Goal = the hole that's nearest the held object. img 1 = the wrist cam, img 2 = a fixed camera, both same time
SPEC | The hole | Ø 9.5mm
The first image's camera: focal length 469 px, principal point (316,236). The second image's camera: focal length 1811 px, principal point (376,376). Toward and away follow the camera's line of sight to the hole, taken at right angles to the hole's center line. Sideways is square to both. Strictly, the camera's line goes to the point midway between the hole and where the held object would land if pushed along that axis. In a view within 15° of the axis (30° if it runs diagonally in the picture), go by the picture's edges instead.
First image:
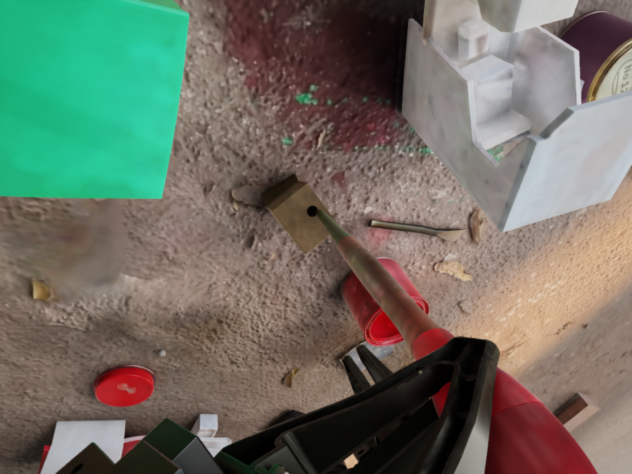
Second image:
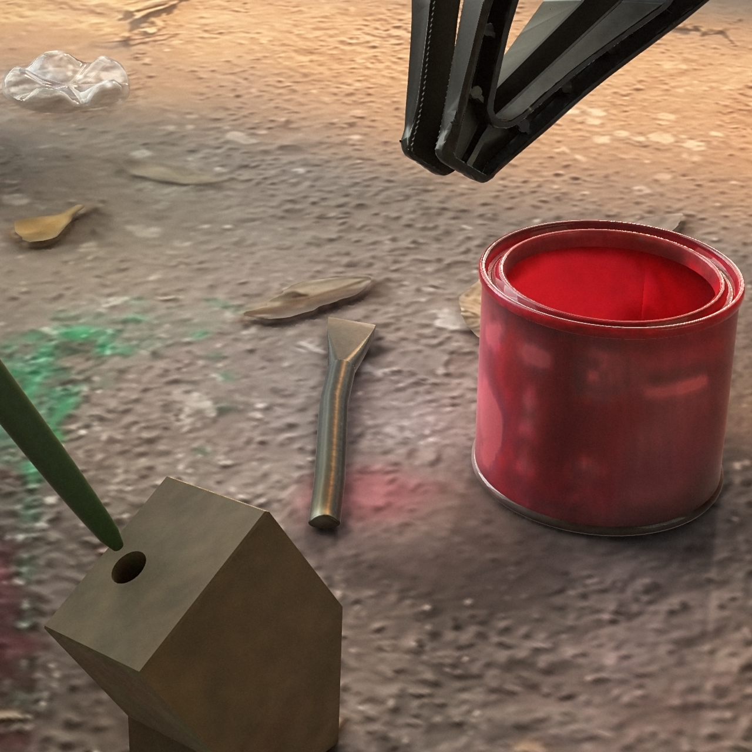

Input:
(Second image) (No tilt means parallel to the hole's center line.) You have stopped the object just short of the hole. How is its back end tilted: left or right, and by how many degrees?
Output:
Right, 3°
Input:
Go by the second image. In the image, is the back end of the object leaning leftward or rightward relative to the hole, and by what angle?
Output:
Rightward, 3°
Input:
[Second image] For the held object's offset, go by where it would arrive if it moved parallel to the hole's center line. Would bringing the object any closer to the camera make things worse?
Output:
No
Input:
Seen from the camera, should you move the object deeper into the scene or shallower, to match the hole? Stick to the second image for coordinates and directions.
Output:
Shallower
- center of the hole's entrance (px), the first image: (312,211)
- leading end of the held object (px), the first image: (318,211)
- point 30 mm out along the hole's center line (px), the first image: (320,215)
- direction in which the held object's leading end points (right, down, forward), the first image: [-0.15, -0.24, 0.96]
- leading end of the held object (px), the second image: (117,546)
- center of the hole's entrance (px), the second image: (128,567)
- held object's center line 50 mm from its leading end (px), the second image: (15,412)
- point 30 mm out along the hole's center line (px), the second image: (59,488)
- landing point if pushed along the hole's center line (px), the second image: (126,555)
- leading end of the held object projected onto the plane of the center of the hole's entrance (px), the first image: (317,210)
